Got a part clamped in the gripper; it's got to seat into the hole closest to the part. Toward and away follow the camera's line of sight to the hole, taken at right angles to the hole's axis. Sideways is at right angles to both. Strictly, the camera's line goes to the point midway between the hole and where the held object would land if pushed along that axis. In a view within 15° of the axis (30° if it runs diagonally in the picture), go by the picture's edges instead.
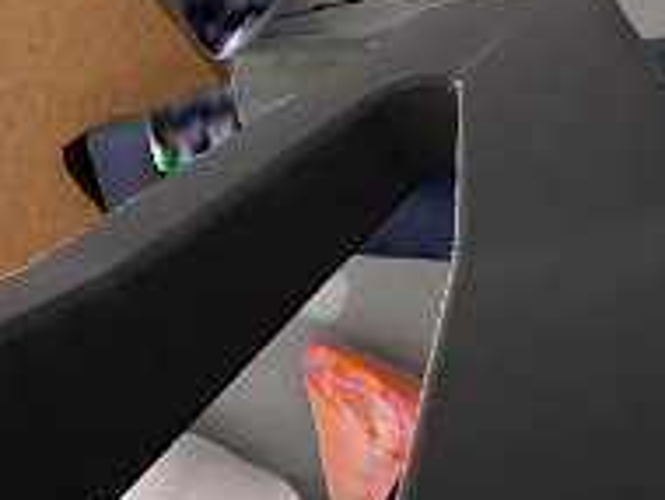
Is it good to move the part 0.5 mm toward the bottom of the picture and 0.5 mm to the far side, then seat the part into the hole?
No. Swing the part's back end 9.6° toward the bottom of the picture and 5.5° to the near side, pivoting on its leading end. Then make that move, and guide it straight in.
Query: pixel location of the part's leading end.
(115, 176)
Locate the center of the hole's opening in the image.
(113, 180)
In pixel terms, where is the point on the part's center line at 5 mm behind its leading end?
(136, 176)
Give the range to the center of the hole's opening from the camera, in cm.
12.0 cm
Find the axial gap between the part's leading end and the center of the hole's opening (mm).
1.5
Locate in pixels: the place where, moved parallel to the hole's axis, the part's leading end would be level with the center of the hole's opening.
(111, 174)
